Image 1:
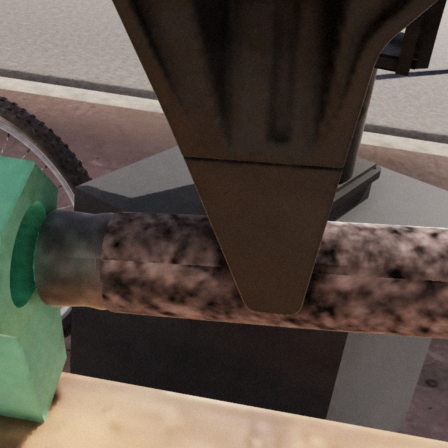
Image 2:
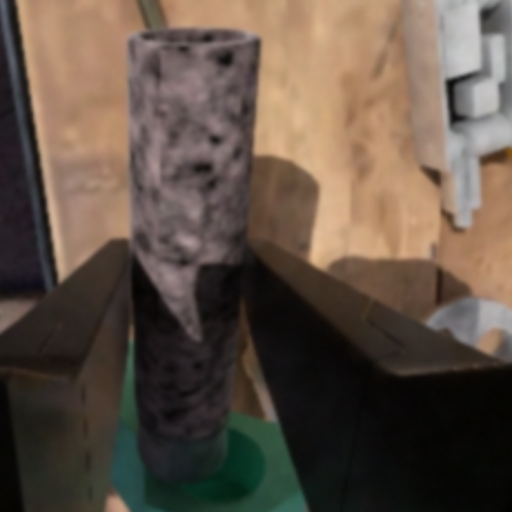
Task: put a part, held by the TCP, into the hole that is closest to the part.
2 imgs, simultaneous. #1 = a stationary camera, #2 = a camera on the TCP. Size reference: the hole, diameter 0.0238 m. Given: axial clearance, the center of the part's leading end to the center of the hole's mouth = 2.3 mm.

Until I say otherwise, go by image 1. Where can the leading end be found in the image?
(50, 257)
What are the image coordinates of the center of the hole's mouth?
(29, 254)
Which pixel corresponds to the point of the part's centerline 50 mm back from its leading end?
(264, 272)
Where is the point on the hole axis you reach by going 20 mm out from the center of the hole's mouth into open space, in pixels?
(118, 269)
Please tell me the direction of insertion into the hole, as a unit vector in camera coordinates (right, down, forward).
[-0.99, -0.16, 0.05]
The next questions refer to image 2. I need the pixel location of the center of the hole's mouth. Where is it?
(216, 460)
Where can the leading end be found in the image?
(181, 446)
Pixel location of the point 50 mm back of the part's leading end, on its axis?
(185, 277)
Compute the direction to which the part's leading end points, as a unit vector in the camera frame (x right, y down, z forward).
[0.01, 0.91, 0.41]
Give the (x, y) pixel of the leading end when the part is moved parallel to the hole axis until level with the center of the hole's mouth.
(182, 453)
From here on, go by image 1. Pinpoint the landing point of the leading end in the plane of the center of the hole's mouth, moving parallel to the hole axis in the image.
(41, 255)
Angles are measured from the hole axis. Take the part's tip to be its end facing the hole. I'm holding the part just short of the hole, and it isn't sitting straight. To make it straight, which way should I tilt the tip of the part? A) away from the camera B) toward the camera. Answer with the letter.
B
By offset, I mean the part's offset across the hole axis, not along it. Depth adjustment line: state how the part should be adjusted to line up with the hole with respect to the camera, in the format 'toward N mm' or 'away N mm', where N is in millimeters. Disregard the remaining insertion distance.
toward 8.9 mm
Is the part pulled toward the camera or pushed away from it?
pushed
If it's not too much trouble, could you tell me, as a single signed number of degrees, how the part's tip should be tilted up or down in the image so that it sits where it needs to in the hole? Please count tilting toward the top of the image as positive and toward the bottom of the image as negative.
+5°
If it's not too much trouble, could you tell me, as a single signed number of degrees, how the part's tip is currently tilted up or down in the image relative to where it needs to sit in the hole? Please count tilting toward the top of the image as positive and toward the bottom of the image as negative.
-5°
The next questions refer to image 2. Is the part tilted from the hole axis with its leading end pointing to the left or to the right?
Left
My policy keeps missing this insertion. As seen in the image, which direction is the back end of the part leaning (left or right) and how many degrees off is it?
Right, 5 degrees
